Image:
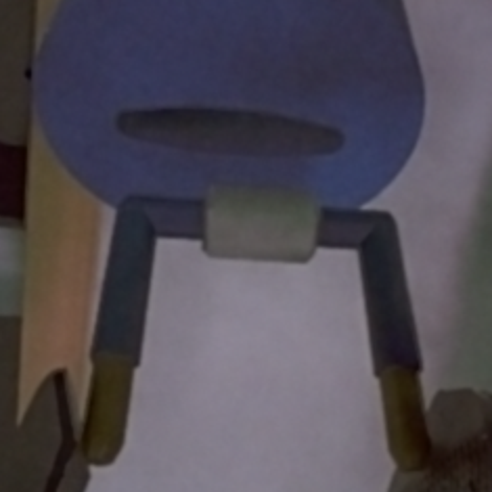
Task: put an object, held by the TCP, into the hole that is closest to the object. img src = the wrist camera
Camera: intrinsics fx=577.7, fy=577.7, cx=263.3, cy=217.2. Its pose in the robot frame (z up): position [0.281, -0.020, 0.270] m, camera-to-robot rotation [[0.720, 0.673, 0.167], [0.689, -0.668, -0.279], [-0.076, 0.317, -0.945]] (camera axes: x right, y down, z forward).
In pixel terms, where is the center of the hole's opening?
(231, 132)
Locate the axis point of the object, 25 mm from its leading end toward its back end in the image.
(259, 277)
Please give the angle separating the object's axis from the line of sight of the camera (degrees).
50.3
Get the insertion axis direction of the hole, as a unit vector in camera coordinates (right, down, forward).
[0.00, -0.79, 0.61]
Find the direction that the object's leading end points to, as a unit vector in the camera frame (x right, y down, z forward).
[-0.01, -0.79, 0.61]
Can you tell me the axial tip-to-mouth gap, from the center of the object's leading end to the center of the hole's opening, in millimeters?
35.7
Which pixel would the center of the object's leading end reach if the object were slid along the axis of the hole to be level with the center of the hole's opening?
(260, 103)
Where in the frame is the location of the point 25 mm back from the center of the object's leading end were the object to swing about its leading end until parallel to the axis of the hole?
(258, 277)
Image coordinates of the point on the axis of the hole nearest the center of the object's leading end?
(226, 223)
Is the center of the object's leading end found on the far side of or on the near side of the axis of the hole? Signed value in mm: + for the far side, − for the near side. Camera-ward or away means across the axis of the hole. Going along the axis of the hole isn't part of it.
-12.6
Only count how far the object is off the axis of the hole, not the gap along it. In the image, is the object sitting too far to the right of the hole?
Yes
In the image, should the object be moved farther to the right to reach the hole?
No
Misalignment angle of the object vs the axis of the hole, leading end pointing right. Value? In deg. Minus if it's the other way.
-0.6
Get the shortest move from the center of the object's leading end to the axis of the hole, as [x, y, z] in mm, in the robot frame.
[-0.1, -14.0, -6.0]
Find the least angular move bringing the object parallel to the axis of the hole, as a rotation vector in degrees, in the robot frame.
[0, -1, 0]
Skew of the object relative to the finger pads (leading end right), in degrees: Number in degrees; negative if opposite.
-0.6
